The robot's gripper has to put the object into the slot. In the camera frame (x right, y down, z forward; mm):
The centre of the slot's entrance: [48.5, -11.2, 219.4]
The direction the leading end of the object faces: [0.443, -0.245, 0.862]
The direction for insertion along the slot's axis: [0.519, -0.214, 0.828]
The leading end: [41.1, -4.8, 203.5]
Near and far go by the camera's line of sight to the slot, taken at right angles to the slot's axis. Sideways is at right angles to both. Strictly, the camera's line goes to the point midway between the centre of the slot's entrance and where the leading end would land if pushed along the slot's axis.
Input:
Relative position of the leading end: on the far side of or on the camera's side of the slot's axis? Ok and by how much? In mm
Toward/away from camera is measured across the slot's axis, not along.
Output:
0.9 mm to the camera's side
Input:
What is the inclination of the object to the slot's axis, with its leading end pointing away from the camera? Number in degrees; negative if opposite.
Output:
3
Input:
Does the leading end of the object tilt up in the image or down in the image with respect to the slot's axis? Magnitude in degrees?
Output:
4° up
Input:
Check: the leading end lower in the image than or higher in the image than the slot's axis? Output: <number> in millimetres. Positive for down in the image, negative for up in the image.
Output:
3.2
